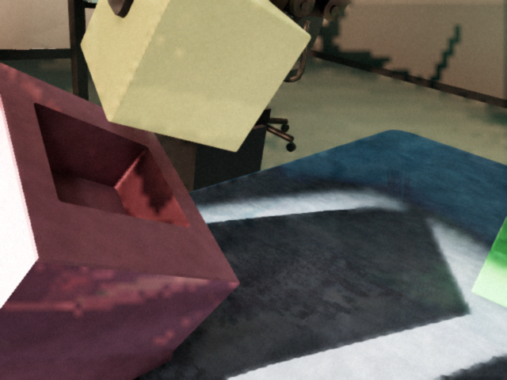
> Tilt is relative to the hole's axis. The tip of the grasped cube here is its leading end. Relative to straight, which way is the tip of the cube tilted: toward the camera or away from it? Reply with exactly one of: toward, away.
away
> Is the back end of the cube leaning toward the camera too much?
Yes
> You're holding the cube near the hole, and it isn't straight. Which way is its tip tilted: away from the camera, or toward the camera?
away
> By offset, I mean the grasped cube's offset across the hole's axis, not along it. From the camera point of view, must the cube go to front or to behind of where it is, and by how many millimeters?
To front, 18.1 mm
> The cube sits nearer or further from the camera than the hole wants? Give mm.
Further, 18.1 mm.
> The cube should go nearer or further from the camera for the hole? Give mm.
Nearer, 18.1 mm.
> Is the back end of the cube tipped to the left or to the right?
left
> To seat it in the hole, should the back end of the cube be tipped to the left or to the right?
right
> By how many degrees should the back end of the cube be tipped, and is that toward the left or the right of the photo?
8°, toward the right.
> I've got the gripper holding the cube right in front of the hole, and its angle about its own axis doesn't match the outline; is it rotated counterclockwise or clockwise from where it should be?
It's rotated 3° clockwise from where it should be.
